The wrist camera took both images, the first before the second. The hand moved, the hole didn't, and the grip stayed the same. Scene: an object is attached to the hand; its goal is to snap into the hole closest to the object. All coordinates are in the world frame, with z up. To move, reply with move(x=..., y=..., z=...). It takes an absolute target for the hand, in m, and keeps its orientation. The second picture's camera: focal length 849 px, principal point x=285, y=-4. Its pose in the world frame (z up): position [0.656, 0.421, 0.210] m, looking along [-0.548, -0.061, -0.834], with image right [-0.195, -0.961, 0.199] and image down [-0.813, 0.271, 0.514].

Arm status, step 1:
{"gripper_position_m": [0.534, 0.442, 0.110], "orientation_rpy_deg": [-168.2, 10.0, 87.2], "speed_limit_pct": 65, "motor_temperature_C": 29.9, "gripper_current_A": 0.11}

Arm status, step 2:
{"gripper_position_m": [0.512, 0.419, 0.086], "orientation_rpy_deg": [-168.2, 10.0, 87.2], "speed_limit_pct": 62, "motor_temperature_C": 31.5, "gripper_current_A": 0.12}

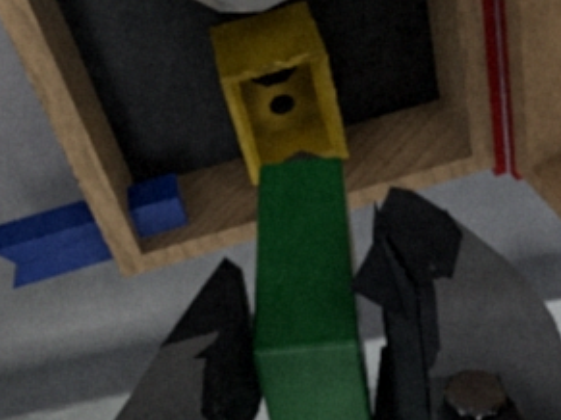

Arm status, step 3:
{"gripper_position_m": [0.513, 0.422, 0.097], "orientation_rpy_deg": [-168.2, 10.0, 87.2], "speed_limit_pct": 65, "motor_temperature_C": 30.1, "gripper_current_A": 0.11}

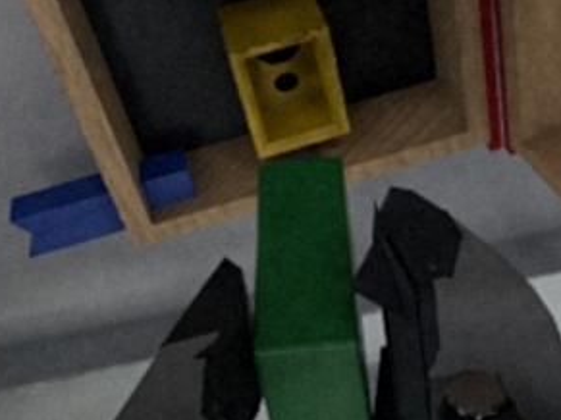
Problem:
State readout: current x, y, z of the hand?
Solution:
[0.513, 0.422, 0.097]

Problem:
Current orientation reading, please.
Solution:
[-168.2, 10.0, 87.2]
